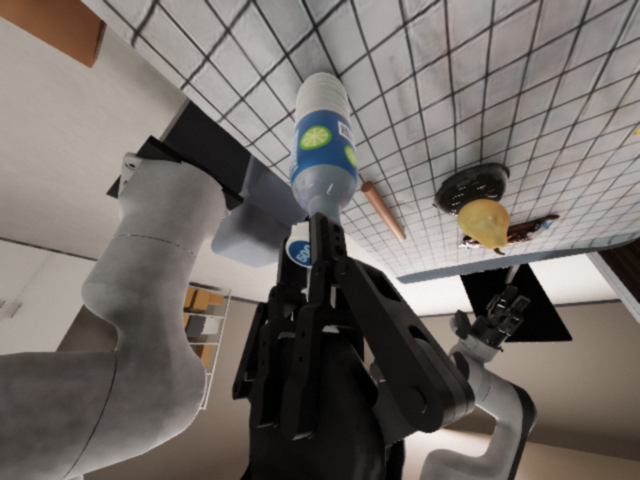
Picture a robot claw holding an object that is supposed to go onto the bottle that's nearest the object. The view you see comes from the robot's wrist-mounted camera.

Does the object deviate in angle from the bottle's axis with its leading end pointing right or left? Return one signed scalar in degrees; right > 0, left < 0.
14
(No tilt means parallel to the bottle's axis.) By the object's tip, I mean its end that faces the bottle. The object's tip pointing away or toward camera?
away
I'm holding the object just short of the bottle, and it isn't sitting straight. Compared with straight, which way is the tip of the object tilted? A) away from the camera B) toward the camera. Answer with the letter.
A
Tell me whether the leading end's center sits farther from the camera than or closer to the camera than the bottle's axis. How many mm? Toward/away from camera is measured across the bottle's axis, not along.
0.3 mm closer
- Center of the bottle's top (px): x=324, y=225
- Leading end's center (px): x=312, y=238
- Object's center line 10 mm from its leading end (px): x=308, y=247
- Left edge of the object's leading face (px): x=292, y=235
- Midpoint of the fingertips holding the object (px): x=308, y=239
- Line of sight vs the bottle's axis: 56°
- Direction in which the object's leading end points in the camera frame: [0.24, -0.65, 0.72]
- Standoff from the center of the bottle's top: 12.3 mm
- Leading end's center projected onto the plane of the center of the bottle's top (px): x=312, y=224
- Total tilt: 23°
